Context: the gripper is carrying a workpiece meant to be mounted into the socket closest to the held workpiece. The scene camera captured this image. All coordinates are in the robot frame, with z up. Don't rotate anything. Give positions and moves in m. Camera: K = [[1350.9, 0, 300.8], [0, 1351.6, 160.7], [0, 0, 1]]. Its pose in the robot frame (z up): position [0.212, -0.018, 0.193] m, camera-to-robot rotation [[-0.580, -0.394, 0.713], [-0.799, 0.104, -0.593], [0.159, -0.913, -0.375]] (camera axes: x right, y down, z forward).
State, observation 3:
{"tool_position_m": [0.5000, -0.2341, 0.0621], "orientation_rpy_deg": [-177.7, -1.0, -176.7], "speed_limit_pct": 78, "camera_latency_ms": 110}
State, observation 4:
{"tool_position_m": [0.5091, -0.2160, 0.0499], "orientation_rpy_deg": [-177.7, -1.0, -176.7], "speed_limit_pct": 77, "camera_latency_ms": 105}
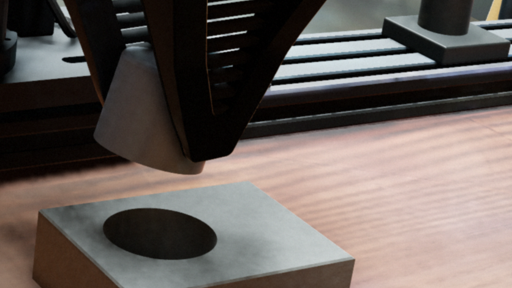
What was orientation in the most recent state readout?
[-177.7, -1.0, -176.7]

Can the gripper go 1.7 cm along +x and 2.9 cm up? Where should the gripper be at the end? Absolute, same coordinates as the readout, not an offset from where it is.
[0.5261, -0.2160, 0.0789]

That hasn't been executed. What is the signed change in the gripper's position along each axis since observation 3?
[0.0091, 0.0181, -0.0122]
